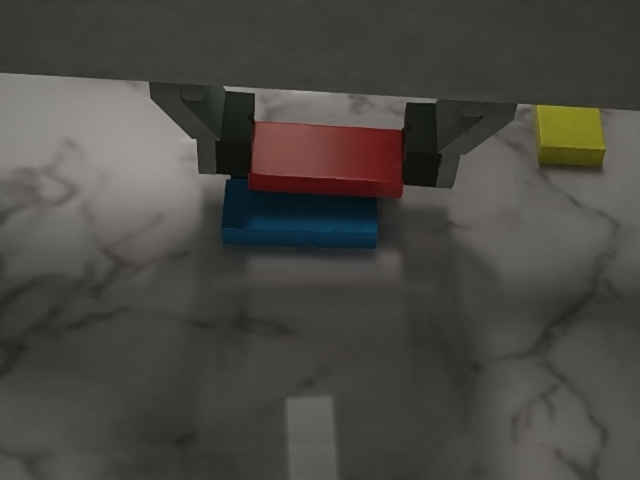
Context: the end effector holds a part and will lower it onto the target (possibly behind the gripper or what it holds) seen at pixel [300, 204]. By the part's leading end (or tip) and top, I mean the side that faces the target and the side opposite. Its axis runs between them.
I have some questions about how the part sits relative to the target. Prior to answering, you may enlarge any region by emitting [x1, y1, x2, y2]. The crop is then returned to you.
[210, 0, 540, 330]
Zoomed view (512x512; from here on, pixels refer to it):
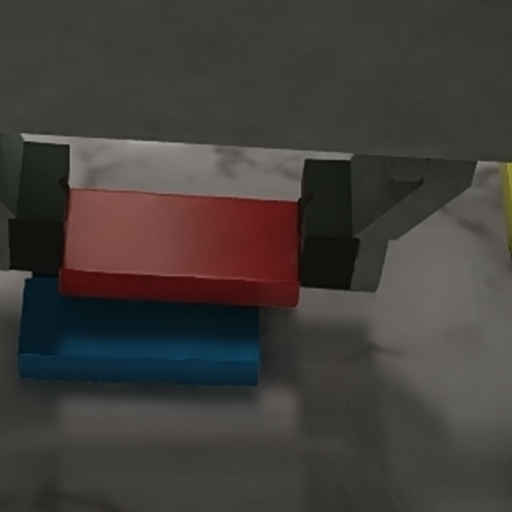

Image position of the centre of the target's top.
[140, 317]

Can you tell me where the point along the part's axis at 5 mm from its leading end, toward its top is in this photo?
[181, 242]

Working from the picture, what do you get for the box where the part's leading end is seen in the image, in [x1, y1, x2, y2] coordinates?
[58, 212, 297, 309]

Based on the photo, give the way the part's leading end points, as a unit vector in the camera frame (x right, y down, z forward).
[-0.05, 0.57, 0.82]

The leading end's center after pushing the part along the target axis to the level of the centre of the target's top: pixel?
[179, 278]

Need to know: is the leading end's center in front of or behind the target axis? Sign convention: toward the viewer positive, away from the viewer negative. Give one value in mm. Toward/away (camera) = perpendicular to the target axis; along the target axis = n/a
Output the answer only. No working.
-11

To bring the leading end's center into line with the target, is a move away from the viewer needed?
no

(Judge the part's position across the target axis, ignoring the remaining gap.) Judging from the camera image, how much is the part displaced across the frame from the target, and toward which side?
7 mm toward the right

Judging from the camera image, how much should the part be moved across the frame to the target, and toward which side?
7 mm toward the left

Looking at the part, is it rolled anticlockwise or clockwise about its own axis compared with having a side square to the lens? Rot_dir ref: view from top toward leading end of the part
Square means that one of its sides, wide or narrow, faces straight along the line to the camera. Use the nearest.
anticlockwise

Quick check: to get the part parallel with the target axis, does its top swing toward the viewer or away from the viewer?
away

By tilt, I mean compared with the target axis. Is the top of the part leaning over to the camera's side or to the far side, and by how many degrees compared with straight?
To the camera's side, 9 degrees.
